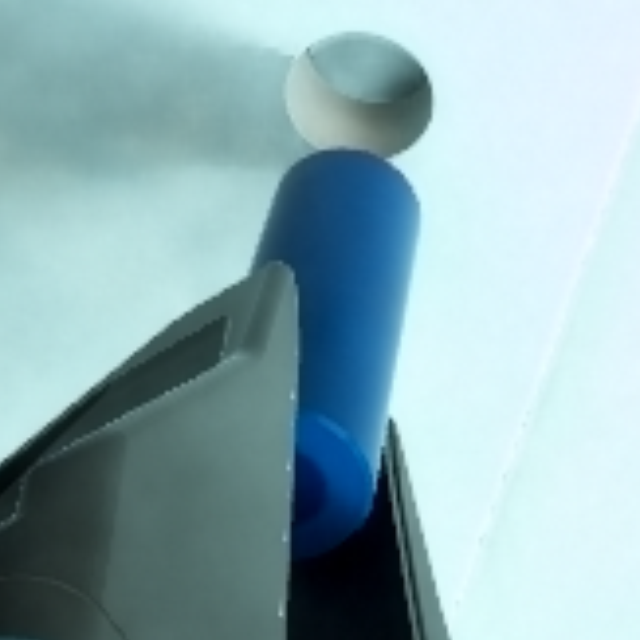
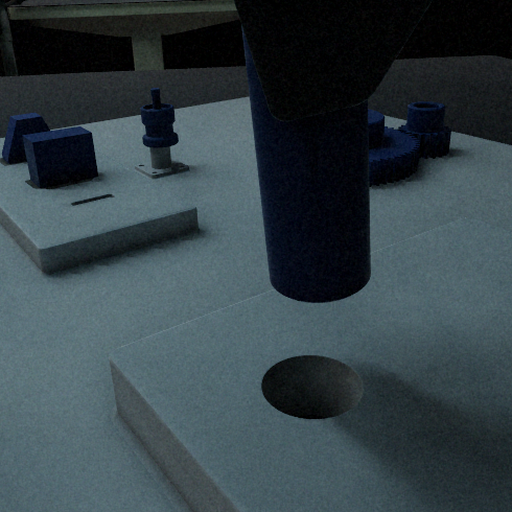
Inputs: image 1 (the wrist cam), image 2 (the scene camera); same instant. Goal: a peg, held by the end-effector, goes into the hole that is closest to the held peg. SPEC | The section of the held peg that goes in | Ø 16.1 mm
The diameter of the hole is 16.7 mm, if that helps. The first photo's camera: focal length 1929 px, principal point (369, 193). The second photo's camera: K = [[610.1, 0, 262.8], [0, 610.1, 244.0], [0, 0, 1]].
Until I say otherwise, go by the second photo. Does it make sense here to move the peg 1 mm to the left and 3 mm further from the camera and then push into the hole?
Not yet. That move goes the wrong way. Swing the peg's back end 4° to the right and 4° further from the camera, pivoting on its leading end. Shift the peg 1 mm to the left and 3 mm nearer to the camera. Then guide it straight in.
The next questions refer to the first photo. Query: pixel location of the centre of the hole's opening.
(359, 98)
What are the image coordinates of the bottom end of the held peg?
(347, 214)
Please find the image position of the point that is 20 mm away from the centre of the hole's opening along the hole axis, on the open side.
(335, 193)
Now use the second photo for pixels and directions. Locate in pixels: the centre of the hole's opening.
(312, 384)
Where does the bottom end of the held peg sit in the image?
(319, 276)
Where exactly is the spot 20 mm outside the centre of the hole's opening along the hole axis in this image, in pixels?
(313, 279)
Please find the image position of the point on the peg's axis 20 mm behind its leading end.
(312, 158)
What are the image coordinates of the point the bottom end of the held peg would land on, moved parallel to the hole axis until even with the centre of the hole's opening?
(318, 372)
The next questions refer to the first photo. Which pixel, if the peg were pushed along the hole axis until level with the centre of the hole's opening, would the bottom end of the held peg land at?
(368, 124)
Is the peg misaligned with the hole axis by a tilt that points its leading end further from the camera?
Yes
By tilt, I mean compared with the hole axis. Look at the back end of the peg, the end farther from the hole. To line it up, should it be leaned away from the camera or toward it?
Away
